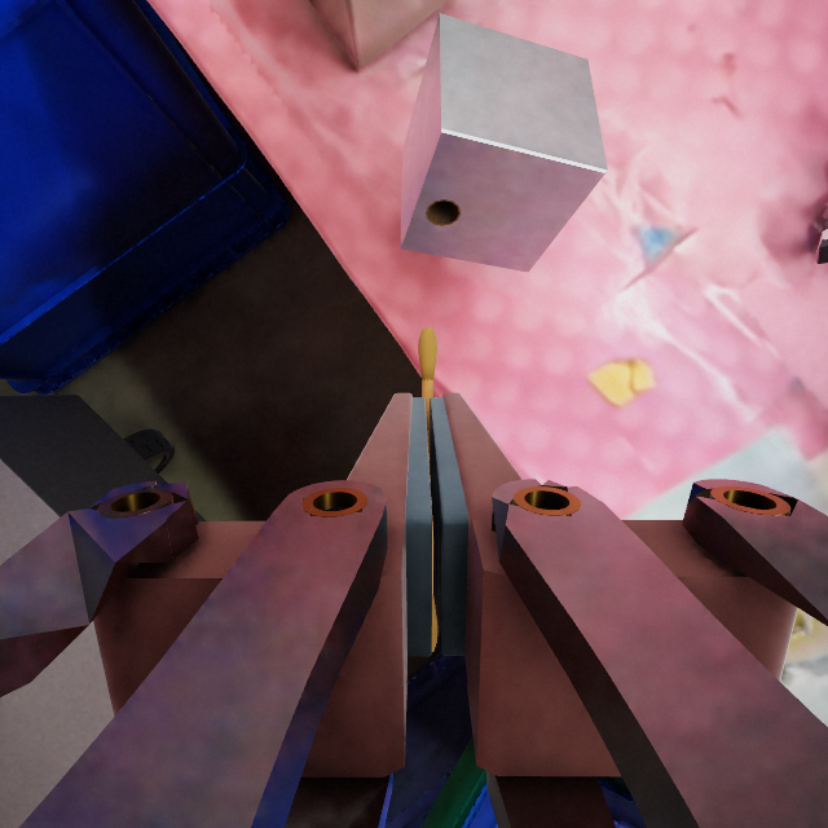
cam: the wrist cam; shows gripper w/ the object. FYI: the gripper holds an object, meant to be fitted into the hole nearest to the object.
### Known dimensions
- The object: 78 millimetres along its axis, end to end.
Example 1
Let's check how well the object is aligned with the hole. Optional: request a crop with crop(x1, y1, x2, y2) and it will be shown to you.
crop(250, 150, 600, 500)
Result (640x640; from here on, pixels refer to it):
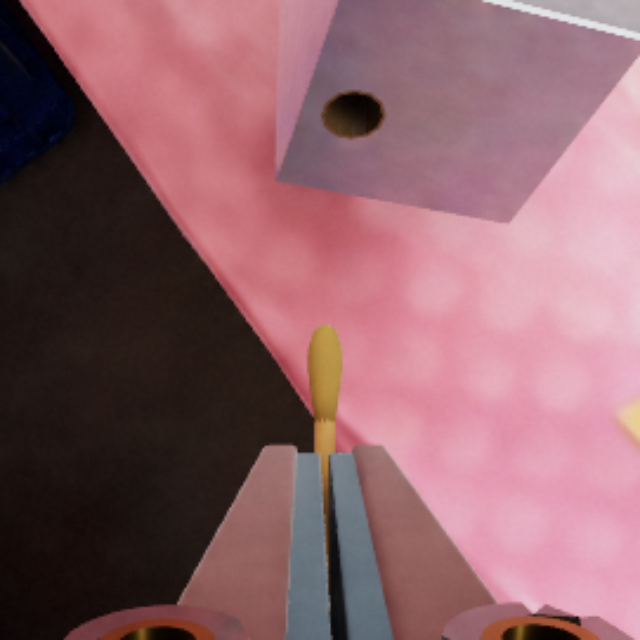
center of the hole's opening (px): x=353, y=115
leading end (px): x=325, y=325
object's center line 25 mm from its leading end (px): x=324, y=507
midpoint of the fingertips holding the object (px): x=324, y=529
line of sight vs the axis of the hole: 46 degrees
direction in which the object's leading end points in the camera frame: [0.00, -0.99, 0.11]
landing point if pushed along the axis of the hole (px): x=324, y=130

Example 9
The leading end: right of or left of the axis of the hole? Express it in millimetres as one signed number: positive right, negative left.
-4.2

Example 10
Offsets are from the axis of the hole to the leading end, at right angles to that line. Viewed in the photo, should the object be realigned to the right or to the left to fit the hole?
Right

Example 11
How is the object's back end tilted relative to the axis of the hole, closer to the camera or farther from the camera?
farther

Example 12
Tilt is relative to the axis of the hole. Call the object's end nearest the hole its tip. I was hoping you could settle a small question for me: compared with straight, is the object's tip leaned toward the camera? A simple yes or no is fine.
Yes

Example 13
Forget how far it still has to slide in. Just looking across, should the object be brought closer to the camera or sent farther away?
closer

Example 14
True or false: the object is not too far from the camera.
False
